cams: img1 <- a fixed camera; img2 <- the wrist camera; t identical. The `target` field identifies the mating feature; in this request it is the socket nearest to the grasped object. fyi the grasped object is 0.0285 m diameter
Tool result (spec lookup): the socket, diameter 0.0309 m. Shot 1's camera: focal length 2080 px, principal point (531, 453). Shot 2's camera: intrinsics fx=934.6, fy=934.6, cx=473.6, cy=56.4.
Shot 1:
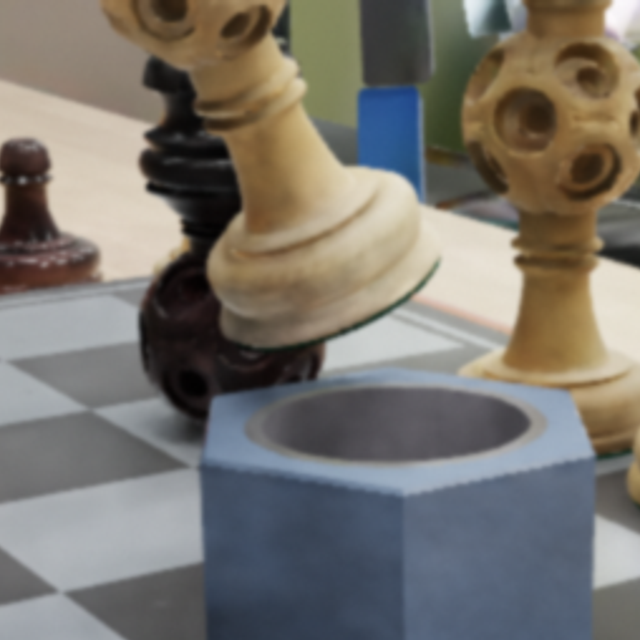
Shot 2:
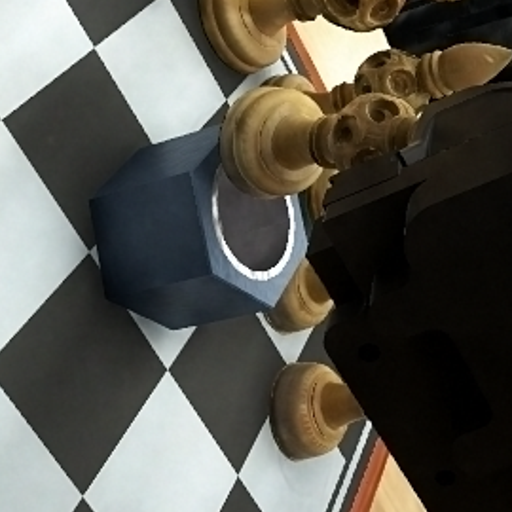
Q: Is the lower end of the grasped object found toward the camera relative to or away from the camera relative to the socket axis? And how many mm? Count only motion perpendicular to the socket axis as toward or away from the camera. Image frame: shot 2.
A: toward, 5.4 mm
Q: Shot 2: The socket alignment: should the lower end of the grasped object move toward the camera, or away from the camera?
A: away
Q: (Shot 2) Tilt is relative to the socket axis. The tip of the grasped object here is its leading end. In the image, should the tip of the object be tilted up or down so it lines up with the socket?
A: down
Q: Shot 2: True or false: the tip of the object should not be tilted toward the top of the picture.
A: True
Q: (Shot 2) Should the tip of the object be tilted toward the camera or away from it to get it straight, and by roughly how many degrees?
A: Toward the camera, 21°
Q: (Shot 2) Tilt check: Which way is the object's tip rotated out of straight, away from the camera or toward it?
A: The tip is rotated 21° away from the camera.
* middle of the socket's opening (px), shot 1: (395, 422)
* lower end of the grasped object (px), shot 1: (333, 288)
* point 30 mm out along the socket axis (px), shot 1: (392, 164)
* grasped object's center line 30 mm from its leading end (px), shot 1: (237, 65)
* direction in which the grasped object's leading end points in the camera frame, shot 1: [0.32, 0.81, 0.49]
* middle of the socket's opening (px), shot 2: (254, 212)
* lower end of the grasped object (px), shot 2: (266, 142)
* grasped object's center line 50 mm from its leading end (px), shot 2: (402, 137)
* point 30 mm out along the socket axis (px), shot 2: (353, 187)
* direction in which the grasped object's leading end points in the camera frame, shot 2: [-0.74, 0.08, 0.66]
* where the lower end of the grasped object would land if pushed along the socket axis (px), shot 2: (226, 153)
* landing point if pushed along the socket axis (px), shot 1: (335, 385)
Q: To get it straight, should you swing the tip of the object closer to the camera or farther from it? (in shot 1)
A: closer
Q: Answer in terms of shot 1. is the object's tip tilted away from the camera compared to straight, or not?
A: yes
